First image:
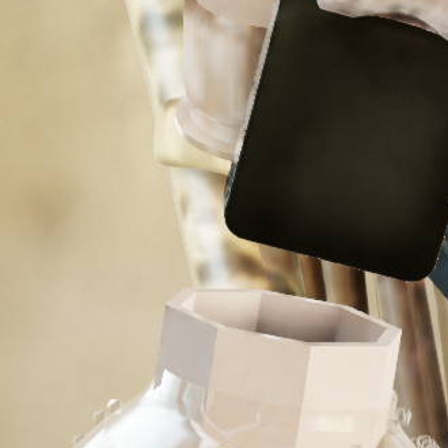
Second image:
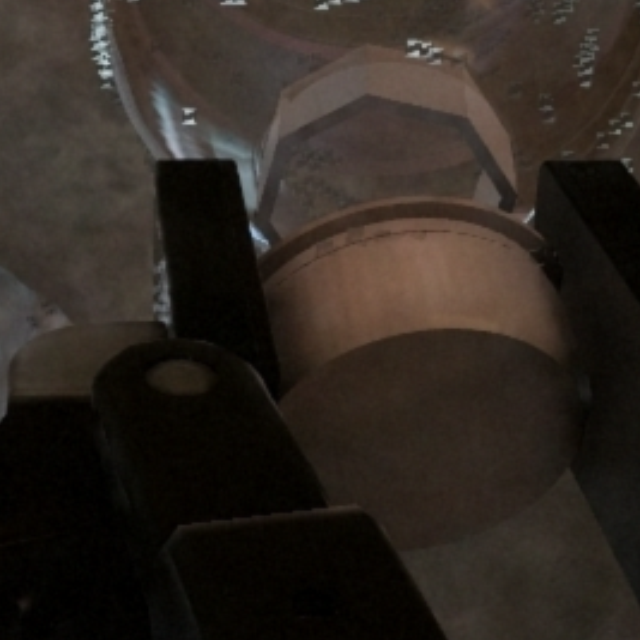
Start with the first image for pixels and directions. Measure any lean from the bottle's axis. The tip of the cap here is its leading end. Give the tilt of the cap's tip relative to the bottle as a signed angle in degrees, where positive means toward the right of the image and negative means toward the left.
+10°
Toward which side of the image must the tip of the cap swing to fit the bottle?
Left
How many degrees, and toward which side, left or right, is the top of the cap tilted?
10 degrees, left
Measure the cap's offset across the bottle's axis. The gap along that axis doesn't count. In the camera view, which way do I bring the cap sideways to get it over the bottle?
To the left
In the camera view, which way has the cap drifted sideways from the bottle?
To the right
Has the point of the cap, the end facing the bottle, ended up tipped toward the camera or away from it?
Away from it
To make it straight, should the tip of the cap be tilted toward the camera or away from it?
The tip should be tilted 13° toward the camera.
